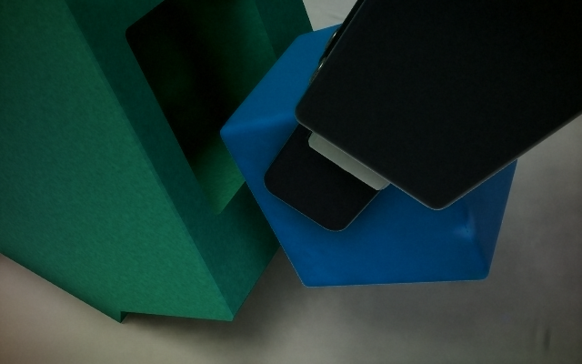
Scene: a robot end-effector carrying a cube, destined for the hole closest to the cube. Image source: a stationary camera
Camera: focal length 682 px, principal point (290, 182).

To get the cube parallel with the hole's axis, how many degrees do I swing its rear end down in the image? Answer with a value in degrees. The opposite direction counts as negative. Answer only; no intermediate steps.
5
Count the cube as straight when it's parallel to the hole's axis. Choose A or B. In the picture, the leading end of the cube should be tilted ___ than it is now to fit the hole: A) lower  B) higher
B
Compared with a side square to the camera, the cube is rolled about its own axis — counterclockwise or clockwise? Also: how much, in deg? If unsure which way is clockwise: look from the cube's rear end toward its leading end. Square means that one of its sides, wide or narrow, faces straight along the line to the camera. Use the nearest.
counterclockwise, 30°
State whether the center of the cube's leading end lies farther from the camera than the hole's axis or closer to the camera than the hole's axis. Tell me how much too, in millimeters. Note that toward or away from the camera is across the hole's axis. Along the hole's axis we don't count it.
farther, 14.4 mm
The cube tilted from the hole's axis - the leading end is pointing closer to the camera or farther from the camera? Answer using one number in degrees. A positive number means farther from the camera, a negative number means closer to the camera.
1
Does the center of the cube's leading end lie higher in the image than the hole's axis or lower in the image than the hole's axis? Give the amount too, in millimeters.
lower, 22.6 mm
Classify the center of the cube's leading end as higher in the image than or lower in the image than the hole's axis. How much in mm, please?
lower, 22.6 mm
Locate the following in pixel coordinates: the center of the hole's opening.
(225, 79)
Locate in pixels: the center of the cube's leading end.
(299, 158)
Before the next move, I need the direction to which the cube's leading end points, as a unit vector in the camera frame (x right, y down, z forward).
[-0.83, 0.12, 0.55]
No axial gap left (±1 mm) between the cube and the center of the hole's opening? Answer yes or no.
no
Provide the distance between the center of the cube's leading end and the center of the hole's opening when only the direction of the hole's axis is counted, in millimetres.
11.1 mm
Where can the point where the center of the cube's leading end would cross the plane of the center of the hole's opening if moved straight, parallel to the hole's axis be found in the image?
(265, 160)
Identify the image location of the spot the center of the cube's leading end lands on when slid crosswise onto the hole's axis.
(260, 74)
